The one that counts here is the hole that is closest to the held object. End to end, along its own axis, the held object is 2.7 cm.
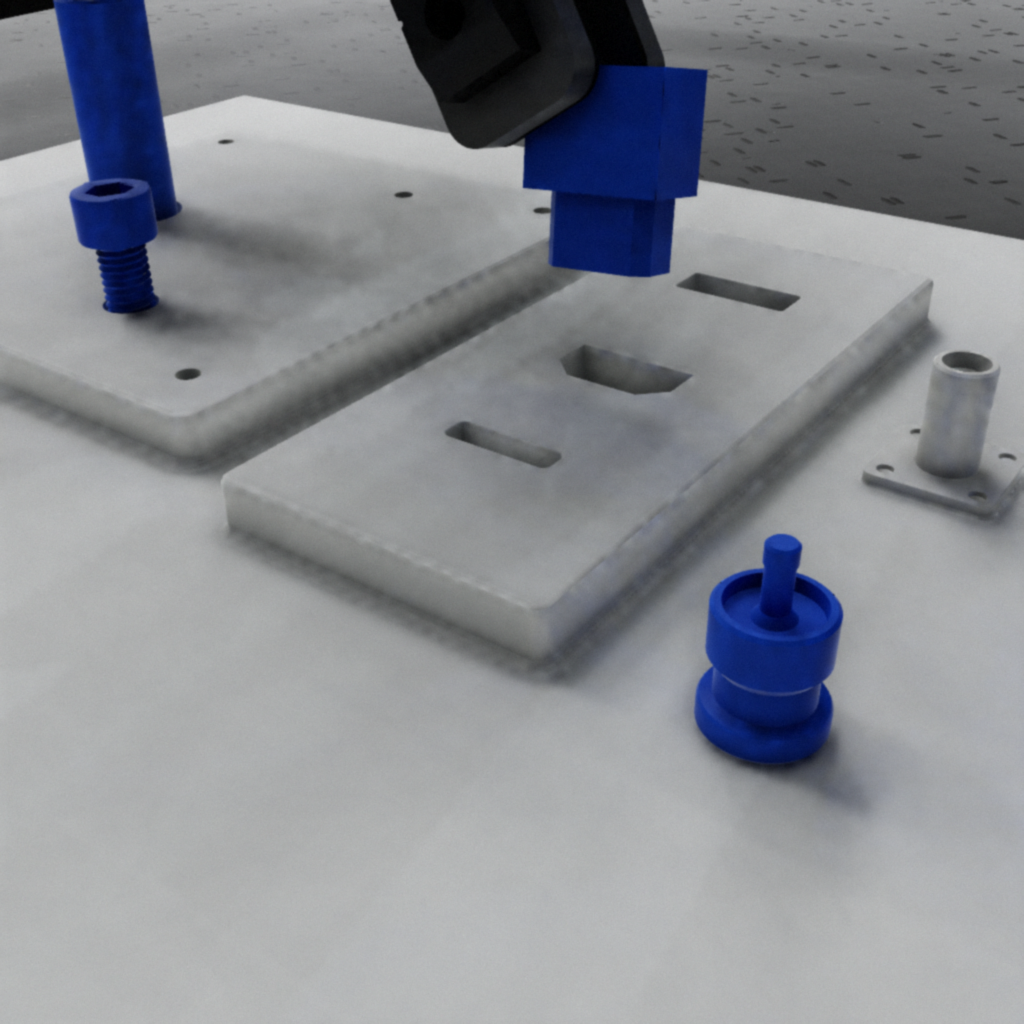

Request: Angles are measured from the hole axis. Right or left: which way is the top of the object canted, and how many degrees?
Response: Right, 1.8 degrees
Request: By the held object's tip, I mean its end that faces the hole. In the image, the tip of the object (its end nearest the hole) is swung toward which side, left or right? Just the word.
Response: left
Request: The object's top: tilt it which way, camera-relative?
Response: Toward the camera.
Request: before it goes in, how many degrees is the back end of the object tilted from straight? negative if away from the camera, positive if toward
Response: -12.7°
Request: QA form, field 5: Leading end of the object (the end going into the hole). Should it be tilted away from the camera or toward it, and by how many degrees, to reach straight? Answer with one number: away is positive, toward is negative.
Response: 12.7°
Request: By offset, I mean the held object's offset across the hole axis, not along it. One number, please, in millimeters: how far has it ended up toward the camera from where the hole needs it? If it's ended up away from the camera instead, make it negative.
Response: -2.7 mm
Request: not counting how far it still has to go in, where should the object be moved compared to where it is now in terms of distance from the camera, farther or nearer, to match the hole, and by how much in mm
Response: nearer, 2.7 mm
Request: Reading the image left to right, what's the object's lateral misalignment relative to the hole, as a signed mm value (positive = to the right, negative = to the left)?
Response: -2.6 mm
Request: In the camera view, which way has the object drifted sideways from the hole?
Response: To the left
